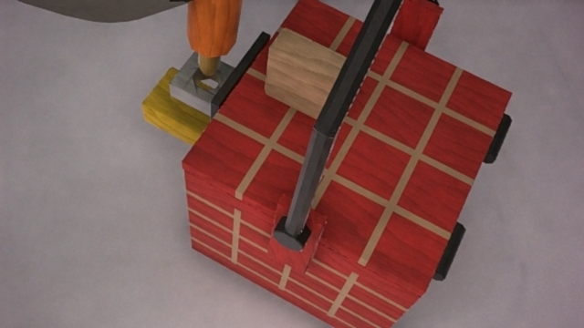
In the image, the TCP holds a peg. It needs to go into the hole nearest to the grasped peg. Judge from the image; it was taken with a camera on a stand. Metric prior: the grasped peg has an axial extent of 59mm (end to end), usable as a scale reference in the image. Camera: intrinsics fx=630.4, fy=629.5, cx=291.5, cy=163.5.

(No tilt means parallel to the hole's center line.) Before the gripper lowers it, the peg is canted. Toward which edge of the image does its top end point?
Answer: Right
